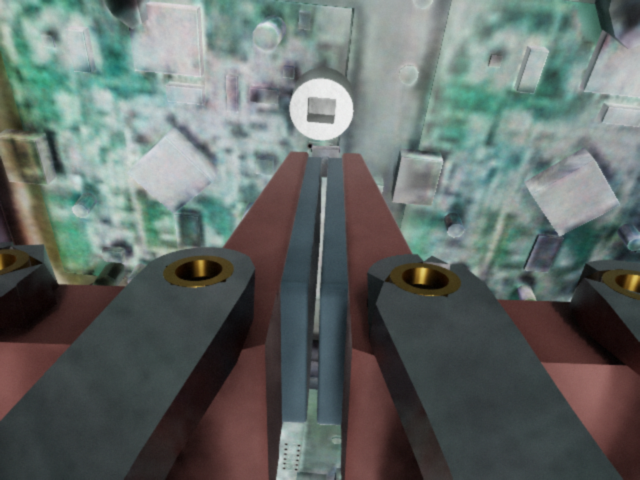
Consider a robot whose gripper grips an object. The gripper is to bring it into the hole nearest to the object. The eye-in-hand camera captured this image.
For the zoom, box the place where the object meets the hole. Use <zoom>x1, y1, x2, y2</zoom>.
<zoom>250, 50, 390, 190</zoom>
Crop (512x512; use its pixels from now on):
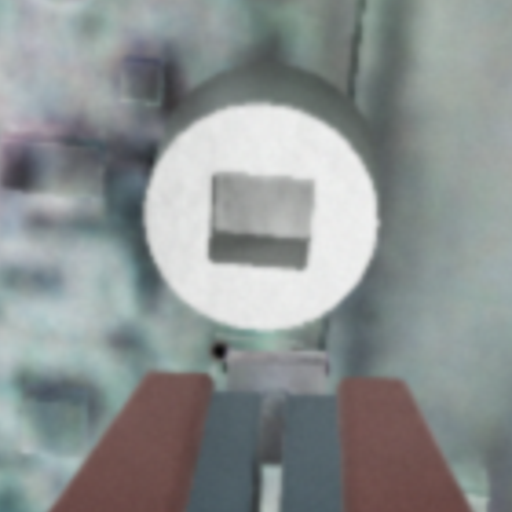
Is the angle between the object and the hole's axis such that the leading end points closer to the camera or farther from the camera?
farther
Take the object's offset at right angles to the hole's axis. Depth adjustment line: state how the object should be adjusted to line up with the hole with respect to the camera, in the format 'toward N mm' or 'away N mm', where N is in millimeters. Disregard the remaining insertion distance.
toward 3.1 mm
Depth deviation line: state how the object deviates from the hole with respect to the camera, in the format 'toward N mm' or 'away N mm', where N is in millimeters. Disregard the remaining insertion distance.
away 3.1 mm
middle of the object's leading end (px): (277, 390)
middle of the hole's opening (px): (260, 221)
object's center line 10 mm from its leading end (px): (273, 438)
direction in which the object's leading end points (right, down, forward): [0.03, -0.44, 0.90]
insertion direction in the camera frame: [0.06, -0.58, 0.81]
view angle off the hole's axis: 21 degrees
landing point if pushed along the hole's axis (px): (289, 267)
